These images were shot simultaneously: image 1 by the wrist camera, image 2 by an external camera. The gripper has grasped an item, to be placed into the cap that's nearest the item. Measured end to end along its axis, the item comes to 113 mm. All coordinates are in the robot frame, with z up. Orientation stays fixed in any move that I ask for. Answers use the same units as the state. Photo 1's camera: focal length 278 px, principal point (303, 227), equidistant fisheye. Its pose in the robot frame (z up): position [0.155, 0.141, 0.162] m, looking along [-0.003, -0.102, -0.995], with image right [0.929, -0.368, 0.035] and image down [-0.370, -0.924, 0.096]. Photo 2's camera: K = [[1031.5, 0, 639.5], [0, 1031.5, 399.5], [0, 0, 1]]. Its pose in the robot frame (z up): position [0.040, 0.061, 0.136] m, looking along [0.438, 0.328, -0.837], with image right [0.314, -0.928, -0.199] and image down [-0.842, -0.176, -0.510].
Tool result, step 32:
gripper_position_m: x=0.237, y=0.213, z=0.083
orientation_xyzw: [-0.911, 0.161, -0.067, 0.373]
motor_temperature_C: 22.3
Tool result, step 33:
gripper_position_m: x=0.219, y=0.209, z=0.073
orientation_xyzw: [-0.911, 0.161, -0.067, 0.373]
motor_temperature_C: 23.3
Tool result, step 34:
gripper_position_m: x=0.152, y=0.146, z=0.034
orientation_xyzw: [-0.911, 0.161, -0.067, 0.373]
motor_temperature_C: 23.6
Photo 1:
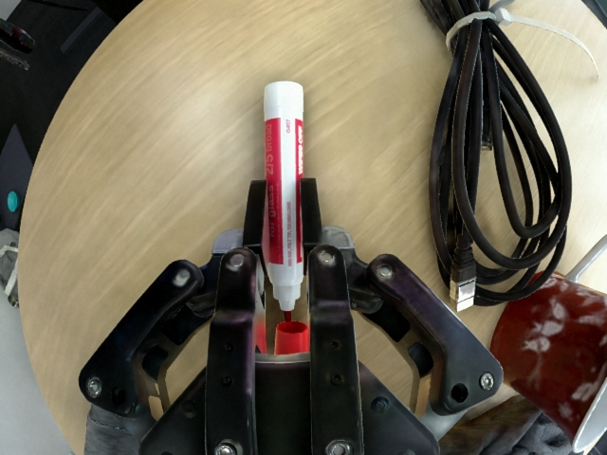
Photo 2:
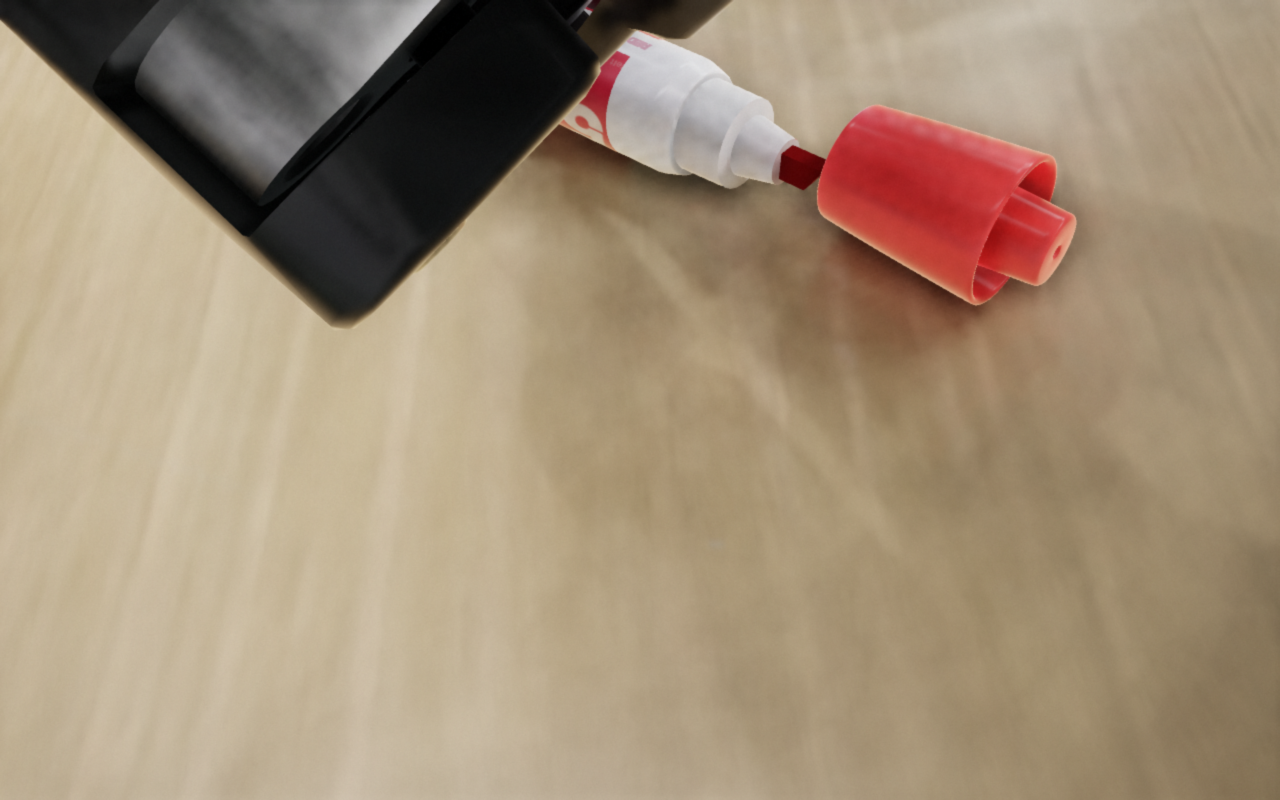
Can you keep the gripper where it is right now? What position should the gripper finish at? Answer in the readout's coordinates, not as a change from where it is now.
x=0.152, y=0.146, z=0.034
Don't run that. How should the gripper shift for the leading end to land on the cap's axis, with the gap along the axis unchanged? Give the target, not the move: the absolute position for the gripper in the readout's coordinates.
x=0.154, y=0.145, z=0.036
